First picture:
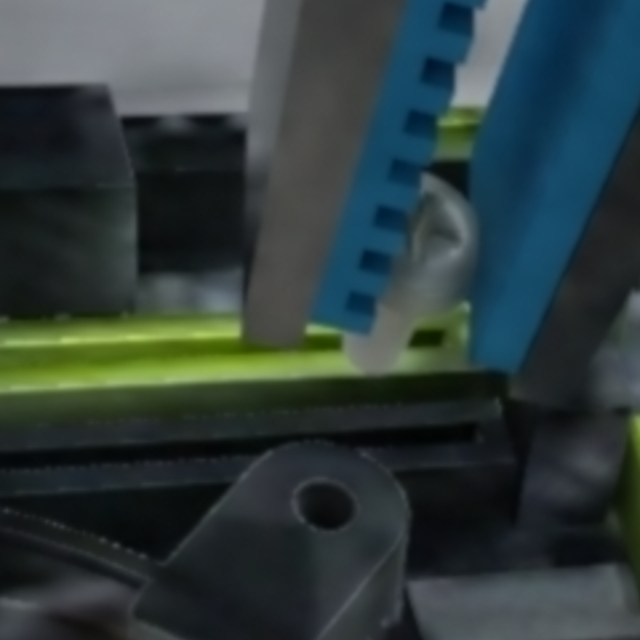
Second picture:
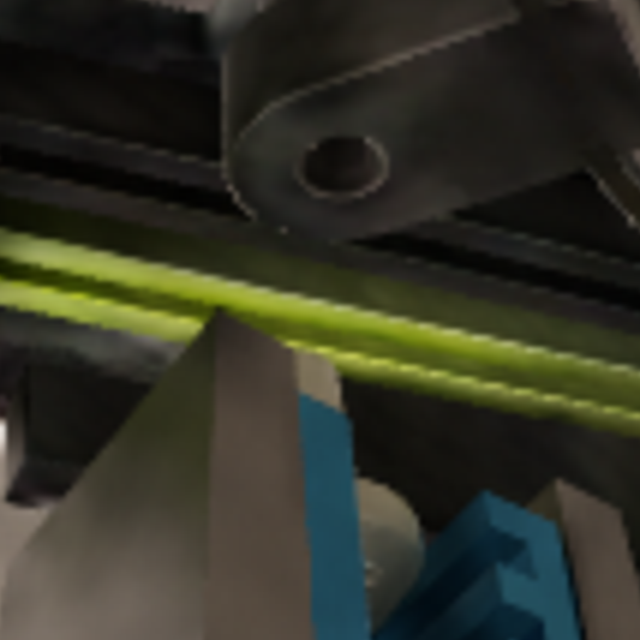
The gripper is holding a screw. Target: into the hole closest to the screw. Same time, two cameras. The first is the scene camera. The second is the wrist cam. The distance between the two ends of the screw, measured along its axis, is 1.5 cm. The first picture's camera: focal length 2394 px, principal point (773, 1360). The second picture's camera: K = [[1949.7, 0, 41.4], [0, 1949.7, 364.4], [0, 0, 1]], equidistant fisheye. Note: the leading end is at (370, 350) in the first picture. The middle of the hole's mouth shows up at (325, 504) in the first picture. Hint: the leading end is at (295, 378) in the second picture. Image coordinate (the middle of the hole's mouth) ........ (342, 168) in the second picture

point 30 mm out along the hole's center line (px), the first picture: (356, 159)
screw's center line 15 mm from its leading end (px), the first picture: (420, 228)
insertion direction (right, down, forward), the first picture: [-0.23, 0.37, 0.90]
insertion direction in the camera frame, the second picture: [0.03, -0.79, 0.61]
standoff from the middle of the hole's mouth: 12.7 mm
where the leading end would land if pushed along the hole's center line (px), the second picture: (281, 179)
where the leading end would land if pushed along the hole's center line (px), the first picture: (356, 482)
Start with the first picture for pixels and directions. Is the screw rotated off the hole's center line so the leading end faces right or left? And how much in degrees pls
left, 8 degrees
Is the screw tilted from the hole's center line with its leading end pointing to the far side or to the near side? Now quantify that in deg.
far side, 15 degrees
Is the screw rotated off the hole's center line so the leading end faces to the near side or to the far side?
far side
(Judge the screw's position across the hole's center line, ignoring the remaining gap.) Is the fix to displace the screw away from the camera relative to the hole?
No
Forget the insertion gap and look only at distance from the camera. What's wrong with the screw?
Too far from the camera.
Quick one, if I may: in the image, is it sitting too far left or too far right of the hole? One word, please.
right
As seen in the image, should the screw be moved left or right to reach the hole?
Left
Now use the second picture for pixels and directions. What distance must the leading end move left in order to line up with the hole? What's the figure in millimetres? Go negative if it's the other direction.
-3.1
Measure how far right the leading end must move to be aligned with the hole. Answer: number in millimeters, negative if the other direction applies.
3.1
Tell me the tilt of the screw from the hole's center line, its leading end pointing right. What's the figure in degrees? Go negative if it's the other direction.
-4
